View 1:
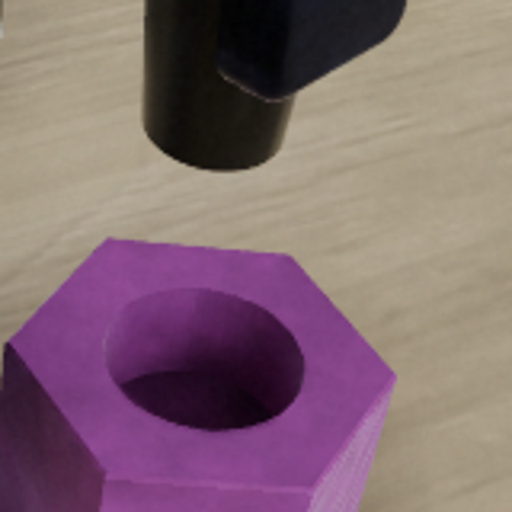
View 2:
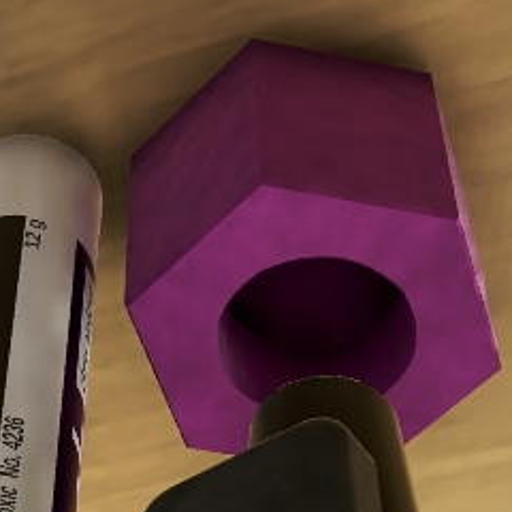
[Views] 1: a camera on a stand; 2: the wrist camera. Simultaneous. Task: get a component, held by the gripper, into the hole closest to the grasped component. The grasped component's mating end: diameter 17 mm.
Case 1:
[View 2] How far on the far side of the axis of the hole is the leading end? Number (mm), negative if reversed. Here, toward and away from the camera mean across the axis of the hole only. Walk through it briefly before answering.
View 2: leading end at (324,432), hole at (316,339)
View 1: leading end at (213,127), hole at (204,357)
Let g be the gap along the axis, d the offset away from view 2's camera, and s the offset to the right in view 2
s ≈ 0.0 mm
In view 2 it looks 9.4 mm out along the axis: 0.61 g + 0.79 d = 9.4
In view 1 it looks 23.5 mm out along the axis: 0.73 g - 0.6 d + 0.31 s = 23.5
Solving: g = 25.7 mm, d = -7.9 mm
Answer: -7.9
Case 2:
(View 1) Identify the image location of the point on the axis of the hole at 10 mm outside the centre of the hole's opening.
(217,289)
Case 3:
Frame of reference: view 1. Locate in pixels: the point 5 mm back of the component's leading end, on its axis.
(219,87)
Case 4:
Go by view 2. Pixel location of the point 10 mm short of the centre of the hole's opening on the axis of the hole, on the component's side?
(321,394)
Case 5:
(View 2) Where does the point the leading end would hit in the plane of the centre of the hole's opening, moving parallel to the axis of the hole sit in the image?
(311,283)
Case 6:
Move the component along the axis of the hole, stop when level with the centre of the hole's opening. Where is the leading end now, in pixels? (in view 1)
(181,310)
